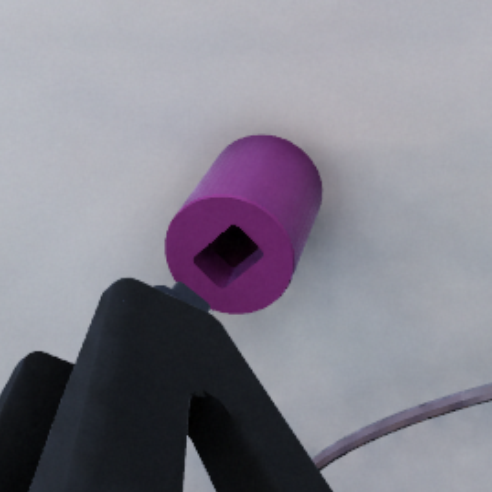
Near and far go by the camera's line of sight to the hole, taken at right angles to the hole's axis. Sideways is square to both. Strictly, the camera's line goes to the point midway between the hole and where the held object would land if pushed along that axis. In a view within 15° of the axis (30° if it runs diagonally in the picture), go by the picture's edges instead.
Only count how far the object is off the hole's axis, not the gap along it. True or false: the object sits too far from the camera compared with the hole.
False
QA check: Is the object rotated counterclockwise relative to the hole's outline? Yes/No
Yes
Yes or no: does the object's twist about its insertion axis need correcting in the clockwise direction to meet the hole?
Yes
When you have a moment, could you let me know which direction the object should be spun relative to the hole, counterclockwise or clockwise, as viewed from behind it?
Clockwise
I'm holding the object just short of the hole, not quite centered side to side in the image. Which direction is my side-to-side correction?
Rightward.
